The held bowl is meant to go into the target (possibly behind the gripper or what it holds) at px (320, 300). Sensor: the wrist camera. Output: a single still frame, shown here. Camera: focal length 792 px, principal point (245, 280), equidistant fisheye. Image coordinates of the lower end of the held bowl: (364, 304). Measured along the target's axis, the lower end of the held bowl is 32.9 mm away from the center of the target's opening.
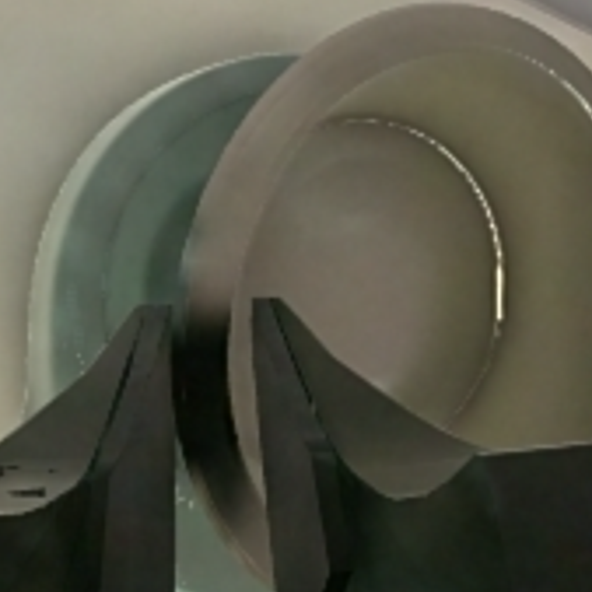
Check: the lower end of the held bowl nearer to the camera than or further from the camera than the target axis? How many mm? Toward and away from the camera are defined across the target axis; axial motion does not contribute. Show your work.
Leading end at (364, 304), target at (320, 300)
Gap along the axis ≈ 32.9 mm
Pushed straight in, it lands at (323, 300)
Its miss has a component of 2.7 px further from the camera
Scale that way ≈ 3.3 px/mm
Offset = 2.7 / 3.3 = 0.8 mm
=> further, 0.8 mm

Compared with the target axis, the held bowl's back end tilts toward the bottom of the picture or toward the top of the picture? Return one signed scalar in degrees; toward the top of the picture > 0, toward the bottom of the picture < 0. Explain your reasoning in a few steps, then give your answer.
Leading end at (364, 304)
30 mm back along its center line: (441, 322)
If it were straight, that would be at (415, 309)
The difference has a component of 11.0 px toward the bottom of the picture
At about 4.66 px/mm, that's 11.0 / 4.66 = 2.4 mm
Its back end leans asin(2.4 / 30) = 5° that way, so its leading end points toward the top of the picture
=> -5

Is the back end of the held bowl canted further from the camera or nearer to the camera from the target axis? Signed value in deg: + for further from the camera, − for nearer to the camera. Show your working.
If it were straight, the held bowl would be seen about 21° from end-on
It's seen about 35° from end-on
Its back end leans 35 - 21 = 14° further from the camera, so its leading end points nearer to the camera
=> 14
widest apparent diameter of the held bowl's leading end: 377 px
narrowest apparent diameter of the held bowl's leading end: 307 px
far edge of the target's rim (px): (507, 319)
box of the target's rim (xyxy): [102, 87, 507, 510]
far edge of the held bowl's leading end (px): (499, 314)
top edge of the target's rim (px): (340, 88)
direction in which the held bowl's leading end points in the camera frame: [-0.43, -0.11, 0.90]
